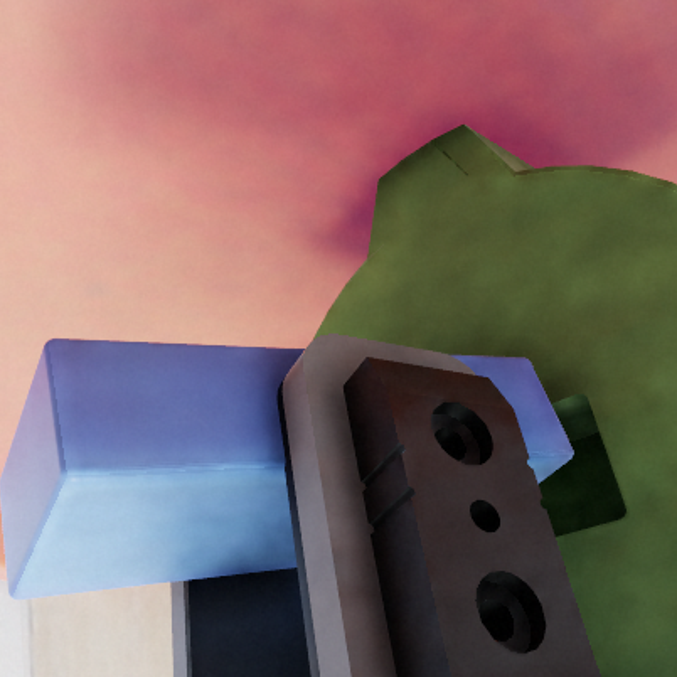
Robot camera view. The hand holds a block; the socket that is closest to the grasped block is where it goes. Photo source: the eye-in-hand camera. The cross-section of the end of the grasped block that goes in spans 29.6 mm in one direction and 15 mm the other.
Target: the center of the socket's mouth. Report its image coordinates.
x=505, y=485
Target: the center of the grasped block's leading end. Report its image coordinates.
x=490, y=458
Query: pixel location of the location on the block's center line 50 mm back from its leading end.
x=132, y=474
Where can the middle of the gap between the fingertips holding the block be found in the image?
x=315, y=496
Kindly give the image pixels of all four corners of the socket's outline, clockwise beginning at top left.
x=405, y=459, x=588, y=389, x=628, y=517, x=430, y=571
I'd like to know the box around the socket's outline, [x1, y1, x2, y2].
[405, 389, 628, 571]
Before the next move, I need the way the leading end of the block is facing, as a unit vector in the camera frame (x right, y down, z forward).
[0.86, 0.04, 0.52]
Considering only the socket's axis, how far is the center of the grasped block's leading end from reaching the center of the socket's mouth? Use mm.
4.6 mm
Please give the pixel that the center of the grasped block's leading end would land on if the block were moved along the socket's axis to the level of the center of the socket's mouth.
x=507, y=460
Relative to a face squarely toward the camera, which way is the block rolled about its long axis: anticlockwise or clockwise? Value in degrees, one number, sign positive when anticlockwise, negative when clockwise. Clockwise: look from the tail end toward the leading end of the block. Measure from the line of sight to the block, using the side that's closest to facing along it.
26
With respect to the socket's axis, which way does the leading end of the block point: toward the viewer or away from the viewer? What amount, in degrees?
toward, 17°
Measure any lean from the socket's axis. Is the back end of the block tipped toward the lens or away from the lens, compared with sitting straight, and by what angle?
Away from the lens, 17°
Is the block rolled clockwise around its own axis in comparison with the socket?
no
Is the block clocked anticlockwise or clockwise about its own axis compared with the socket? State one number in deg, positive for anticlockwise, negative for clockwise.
11
